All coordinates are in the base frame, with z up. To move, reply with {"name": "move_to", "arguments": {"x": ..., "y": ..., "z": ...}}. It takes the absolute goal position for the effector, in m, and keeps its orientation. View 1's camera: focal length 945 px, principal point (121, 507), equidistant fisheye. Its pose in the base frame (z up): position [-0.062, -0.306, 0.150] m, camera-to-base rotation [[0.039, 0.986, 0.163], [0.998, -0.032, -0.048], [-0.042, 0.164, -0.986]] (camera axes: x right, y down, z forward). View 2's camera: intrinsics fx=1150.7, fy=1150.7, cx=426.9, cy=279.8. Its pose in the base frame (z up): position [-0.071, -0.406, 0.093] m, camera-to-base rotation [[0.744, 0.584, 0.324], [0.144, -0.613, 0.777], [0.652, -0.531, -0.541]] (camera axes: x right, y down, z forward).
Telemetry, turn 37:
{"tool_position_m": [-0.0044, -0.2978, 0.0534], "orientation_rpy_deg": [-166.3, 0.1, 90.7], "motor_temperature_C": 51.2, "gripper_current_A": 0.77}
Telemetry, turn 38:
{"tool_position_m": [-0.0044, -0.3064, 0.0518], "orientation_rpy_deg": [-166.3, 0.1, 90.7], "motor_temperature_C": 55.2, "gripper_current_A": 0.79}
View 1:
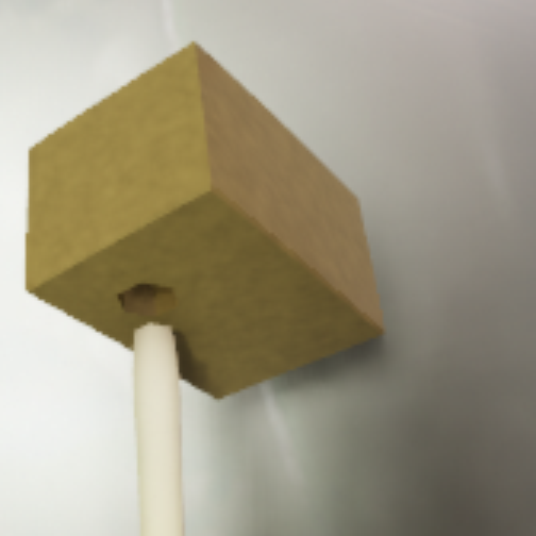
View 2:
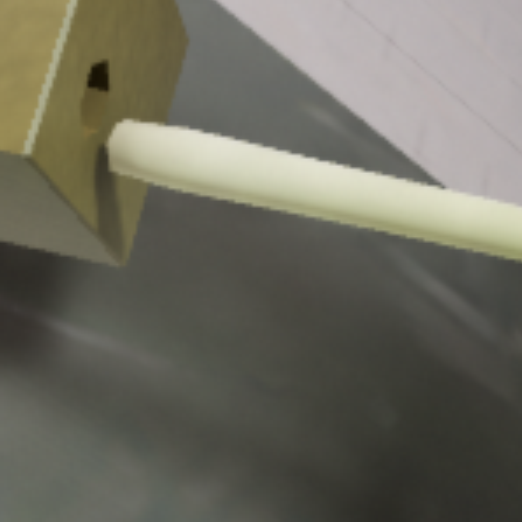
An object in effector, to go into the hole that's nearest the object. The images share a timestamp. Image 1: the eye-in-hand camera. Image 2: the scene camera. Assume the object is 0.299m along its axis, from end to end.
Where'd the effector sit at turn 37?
[-0.0044, -0.2978, 0.0534]

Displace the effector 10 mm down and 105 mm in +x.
{"name": "move_to", "arguments": {"x": 0.1006, "y": -0.3064, "z": 0.0418}}

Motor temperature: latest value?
55.2 C

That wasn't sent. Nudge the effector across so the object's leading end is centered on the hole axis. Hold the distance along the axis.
{"name": "move_to", "arguments": {"x": -0.0072, "y": -0.3070, "z": 0.0566}}
